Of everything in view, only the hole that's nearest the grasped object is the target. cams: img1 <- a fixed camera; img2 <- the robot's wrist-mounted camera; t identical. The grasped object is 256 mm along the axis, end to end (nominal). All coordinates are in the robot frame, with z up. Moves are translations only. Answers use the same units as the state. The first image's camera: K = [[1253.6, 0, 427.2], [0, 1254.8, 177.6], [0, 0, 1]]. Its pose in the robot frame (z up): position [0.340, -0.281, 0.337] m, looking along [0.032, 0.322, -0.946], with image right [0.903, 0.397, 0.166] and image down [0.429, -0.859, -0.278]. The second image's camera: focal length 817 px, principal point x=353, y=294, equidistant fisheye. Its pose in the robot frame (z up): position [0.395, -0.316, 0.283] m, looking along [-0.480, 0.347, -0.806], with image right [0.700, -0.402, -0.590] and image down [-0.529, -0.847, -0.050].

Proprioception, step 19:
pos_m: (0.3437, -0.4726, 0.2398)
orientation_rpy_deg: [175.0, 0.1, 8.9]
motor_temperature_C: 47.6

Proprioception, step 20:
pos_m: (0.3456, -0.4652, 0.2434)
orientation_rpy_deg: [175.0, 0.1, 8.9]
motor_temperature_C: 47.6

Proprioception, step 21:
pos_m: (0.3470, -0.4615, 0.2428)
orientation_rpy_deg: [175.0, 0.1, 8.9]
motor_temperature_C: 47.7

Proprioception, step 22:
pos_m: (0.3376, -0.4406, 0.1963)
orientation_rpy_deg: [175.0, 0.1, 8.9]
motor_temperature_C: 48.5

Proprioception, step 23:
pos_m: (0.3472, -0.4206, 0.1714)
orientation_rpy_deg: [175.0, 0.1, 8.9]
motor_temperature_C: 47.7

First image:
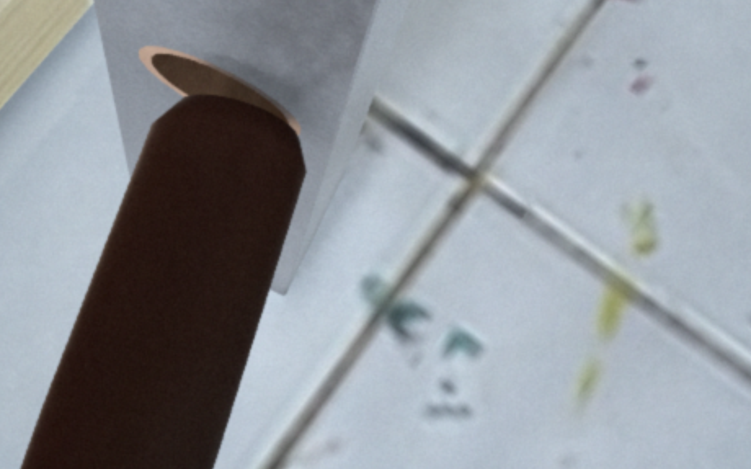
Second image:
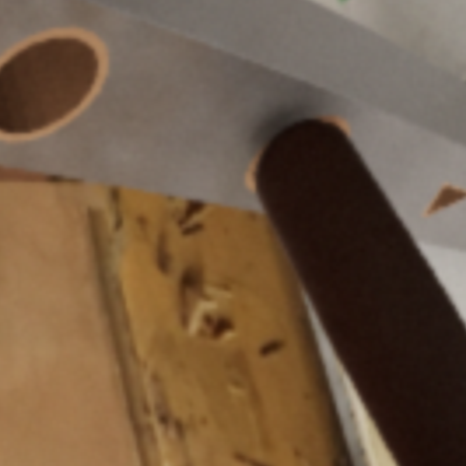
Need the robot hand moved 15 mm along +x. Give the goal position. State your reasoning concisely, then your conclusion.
Now at (0.3472, -0.4206, 0.1714)
Move by (0.0150, 0.0000, 0.0000)
x: 0.3472 + 0.0150 = 0.3622
y: -0.4206 + 0.0000 = -0.4206
z: 0.1714 + 0.0000 = 0.1714
So: (0.3622, -0.4206, 0.1714)
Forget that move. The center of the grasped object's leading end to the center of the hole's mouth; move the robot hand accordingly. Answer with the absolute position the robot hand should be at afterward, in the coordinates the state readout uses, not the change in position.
(0.3404, -0.4131, 0.1590)
